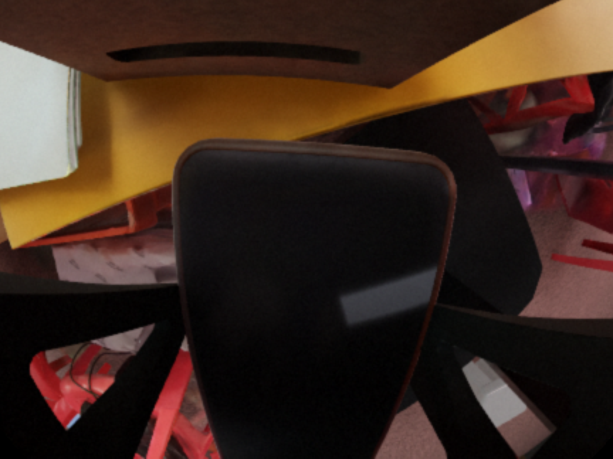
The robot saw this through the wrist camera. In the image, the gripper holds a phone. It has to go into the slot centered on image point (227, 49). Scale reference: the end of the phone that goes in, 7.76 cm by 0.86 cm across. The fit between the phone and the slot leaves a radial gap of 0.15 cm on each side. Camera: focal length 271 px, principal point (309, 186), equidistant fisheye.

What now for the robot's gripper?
Turn the phone 6° clockwise, as seen from its tail end. Move the phone 27 mm left and 8 mm away from the camera. Then slide it straight in.
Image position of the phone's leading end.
(320, 142)
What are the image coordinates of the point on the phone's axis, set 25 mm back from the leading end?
(313, 238)
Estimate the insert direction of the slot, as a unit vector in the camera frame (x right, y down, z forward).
[0.06, -0.99, -0.11]
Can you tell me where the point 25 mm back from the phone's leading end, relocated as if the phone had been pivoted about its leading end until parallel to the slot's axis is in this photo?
(313, 238)
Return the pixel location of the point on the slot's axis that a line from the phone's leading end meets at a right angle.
(218, 138)
